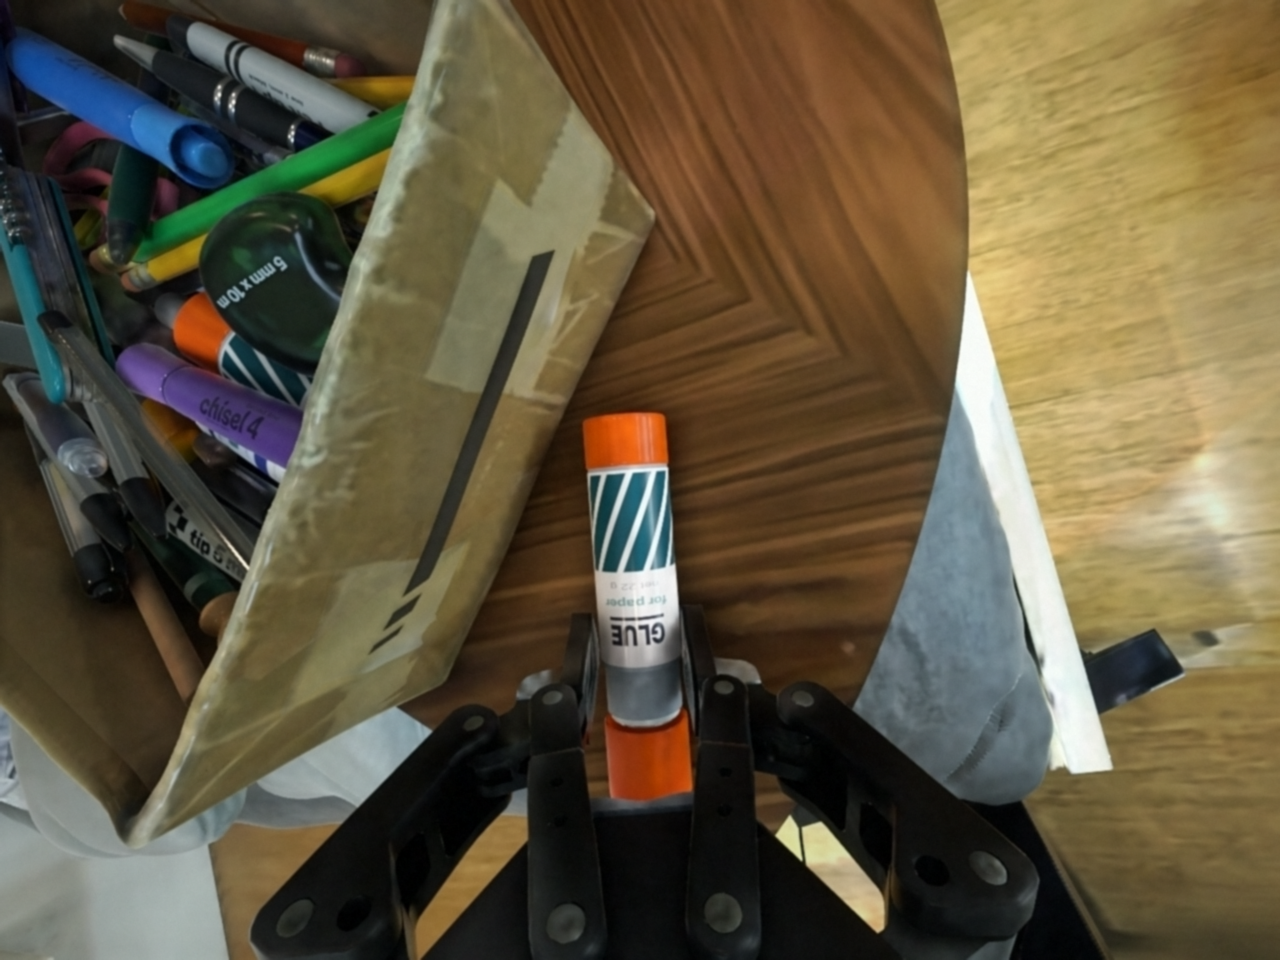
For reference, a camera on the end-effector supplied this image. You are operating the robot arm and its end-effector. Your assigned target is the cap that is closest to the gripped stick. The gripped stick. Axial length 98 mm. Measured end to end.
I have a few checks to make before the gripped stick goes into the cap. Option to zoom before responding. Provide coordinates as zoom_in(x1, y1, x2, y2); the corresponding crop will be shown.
zoom_in(440, 480, 810, 850)
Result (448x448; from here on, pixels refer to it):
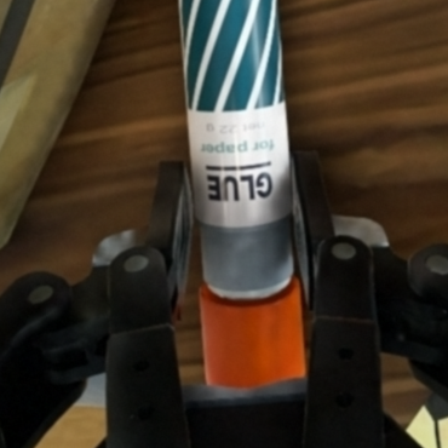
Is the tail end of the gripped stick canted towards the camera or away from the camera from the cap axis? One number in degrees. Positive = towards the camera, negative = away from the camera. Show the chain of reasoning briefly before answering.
If it were straight, the gripped stick would be seen about 67° from end-on
It's seen about 68° from end-on
Its tail end leans 68 - 67 = 1° away from the camera, so its leading end points towards the camera
Final answer: -1
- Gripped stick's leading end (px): [249, 284]
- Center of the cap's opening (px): [249, 285]
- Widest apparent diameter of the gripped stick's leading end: 82 px
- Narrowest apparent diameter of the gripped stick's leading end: 34 px
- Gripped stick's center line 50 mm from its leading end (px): [235, 100]
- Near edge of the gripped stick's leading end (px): [250, 302]
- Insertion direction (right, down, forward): [0.08, 1.00, 0.00]
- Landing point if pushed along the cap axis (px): [249, 285]
